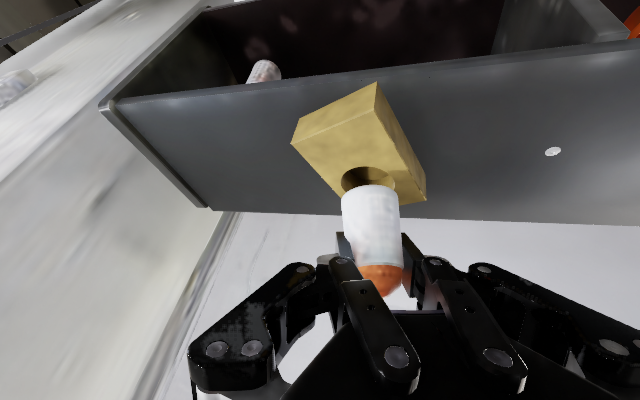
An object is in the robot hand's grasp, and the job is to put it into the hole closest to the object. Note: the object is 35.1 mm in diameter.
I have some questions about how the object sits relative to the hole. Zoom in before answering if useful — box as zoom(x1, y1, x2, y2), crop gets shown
zoom(280, 130, 470, 320)
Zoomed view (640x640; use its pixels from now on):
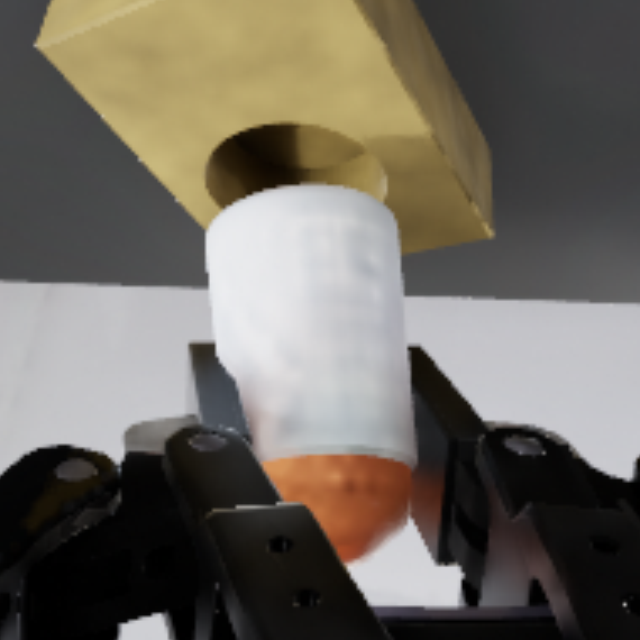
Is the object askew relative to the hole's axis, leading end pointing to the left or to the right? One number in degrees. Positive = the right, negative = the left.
-10
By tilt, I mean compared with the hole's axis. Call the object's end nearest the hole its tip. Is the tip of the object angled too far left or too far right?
Too far left
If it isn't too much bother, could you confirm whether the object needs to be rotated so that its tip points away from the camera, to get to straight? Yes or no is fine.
Yes
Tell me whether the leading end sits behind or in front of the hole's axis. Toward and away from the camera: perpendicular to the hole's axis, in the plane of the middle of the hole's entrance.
in front
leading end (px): [298, 226]
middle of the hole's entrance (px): [293, 184]
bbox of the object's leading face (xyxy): [207, 179, 393, 266]
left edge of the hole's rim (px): [203, 175]
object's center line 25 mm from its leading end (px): [310, 353]
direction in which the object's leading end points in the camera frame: [0.00, -0.89, 0.46]
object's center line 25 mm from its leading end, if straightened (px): [286, 343]
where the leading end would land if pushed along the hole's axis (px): [305, 164]
